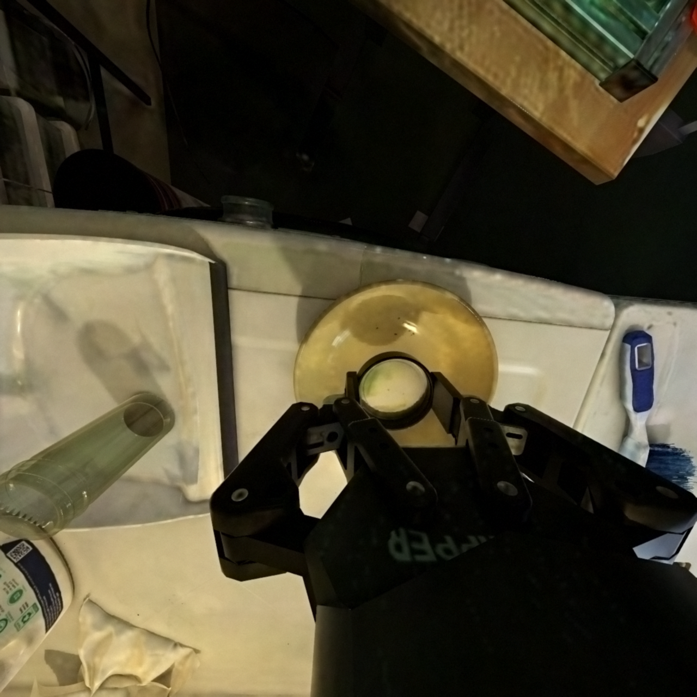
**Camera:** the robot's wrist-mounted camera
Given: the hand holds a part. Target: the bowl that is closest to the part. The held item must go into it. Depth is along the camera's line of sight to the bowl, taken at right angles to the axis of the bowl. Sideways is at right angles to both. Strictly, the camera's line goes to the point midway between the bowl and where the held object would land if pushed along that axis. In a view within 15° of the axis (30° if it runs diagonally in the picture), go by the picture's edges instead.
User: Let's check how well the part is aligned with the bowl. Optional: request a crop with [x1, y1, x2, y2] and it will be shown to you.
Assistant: [150, 220, 530, 600]
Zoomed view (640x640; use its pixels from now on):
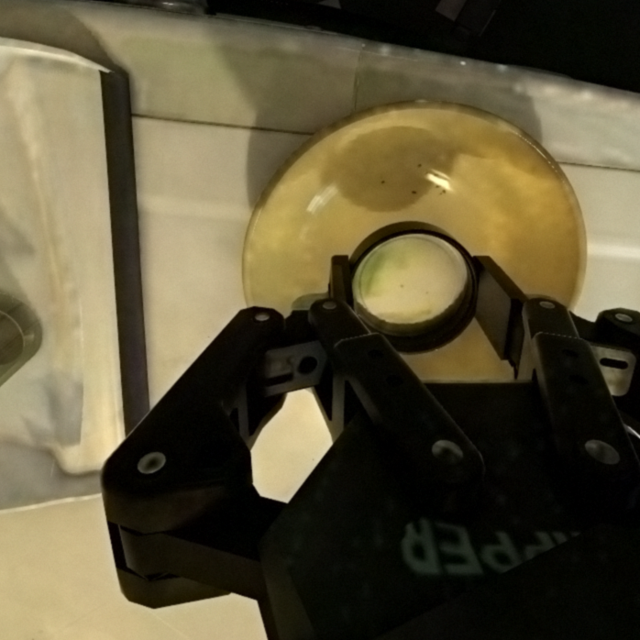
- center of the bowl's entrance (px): [414, 277]
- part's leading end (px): [407, 281]
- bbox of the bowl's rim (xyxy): [249, 107, 579, 415]
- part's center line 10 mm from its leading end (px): [412, 292]
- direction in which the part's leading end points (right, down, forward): [-0.03, -0.27, 0.96]
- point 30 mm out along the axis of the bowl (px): [429, 312]
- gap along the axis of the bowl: 10 mm
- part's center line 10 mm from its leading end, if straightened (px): [411, 292]
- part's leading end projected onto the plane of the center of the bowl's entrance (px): [403, 270]
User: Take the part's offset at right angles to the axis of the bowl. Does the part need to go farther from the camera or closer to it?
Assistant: Farther from the camera, by 5 mm.
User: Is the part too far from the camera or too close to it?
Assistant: Too close to the camera, by 5 mm.
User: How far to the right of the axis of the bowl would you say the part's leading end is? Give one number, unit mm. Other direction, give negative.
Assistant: -3
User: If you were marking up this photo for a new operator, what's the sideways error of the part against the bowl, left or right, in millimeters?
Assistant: Left, 3 mm
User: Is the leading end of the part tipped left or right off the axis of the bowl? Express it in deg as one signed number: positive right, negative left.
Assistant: -1.4
